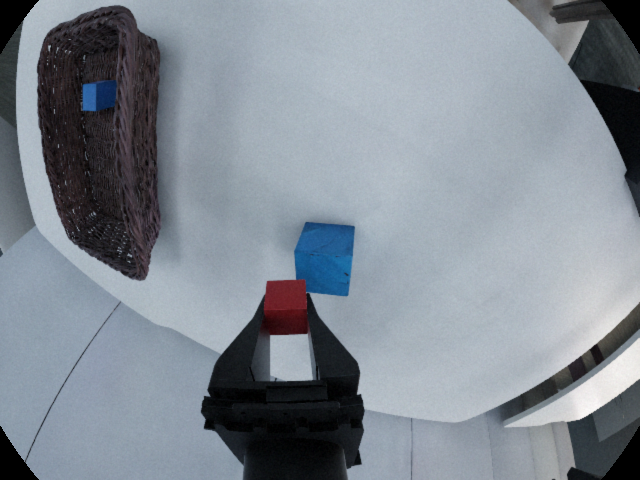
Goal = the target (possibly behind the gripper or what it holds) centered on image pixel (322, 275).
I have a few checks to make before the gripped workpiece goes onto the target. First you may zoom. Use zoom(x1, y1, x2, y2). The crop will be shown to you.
zoom(180, 150, 390, 360)
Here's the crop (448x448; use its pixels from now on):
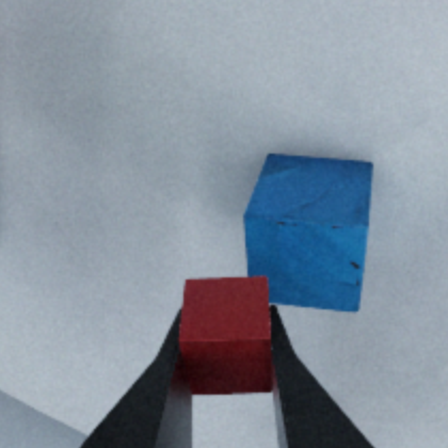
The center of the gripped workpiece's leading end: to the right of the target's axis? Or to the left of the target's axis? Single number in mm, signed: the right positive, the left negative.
-23.9
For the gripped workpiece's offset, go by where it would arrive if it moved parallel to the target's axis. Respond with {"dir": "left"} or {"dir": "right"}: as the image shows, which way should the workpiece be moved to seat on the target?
{"dir": "right"}
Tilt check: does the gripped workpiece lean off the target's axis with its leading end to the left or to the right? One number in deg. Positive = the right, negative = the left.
-13
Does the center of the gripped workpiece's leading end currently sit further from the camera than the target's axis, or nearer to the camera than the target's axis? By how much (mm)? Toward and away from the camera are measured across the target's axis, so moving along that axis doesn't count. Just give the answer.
5.0 mm nearer
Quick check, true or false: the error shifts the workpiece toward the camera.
True
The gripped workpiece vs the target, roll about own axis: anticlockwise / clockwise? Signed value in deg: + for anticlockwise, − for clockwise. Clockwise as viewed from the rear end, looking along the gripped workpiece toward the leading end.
0
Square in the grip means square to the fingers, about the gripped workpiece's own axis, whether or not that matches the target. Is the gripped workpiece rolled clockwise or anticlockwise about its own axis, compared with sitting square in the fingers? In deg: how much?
0°
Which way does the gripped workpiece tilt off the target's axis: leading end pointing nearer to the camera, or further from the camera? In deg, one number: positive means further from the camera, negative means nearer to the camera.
+4
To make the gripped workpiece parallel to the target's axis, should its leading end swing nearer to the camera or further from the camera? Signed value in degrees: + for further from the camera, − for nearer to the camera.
-4
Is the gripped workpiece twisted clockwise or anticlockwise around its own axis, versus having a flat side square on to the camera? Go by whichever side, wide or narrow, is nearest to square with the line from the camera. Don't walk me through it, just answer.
anticlockwise
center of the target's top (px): (304, 267)
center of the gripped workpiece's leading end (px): (229, 306)
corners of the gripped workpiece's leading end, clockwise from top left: (184, 277), (267, 274), (269, 331), (194, 334)
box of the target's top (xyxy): [242, 214, 369, 314]
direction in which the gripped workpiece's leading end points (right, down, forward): [-0.09, -0.56, 0.82]
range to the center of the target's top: 22.6 cm
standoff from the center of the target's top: 35.7 mm
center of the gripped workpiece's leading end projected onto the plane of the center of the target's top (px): (250, 243)
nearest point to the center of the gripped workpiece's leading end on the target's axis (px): (290, 332)
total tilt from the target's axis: 14°
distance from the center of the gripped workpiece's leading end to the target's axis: 24.4 mm
